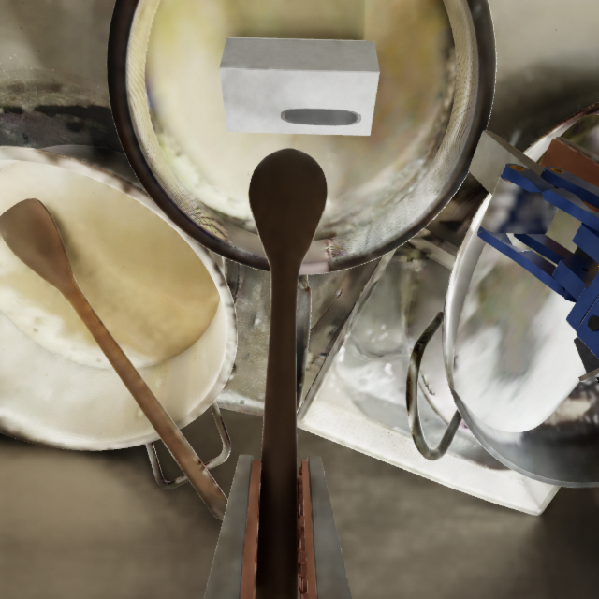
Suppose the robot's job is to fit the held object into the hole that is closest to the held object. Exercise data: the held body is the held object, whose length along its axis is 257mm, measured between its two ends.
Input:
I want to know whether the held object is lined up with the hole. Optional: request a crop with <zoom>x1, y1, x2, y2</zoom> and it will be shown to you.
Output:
<zoom>90, 40, 440, 390</zoom>
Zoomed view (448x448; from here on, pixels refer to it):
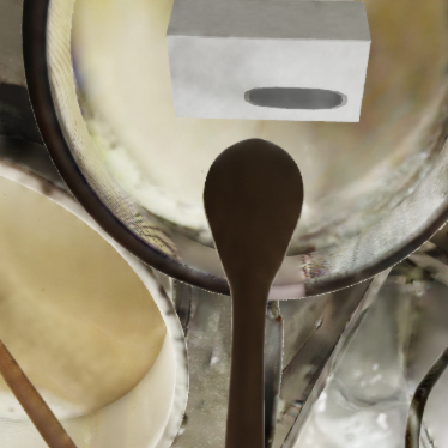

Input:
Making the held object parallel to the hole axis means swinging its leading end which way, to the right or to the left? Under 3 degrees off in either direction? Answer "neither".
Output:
neither

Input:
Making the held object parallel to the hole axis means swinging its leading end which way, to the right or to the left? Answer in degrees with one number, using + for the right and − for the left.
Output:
1

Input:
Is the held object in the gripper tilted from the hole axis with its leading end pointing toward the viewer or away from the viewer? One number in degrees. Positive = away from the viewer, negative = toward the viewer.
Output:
-5

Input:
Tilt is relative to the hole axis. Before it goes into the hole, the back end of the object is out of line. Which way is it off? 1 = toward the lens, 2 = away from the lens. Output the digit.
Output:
2

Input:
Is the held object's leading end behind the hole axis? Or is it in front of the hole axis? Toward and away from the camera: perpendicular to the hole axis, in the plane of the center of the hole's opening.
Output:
behind
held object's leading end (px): [255, 141]
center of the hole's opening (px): [295, 98]
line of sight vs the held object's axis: 40 degrees
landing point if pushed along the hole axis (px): [257, 103]
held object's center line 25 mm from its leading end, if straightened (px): [253, 181]
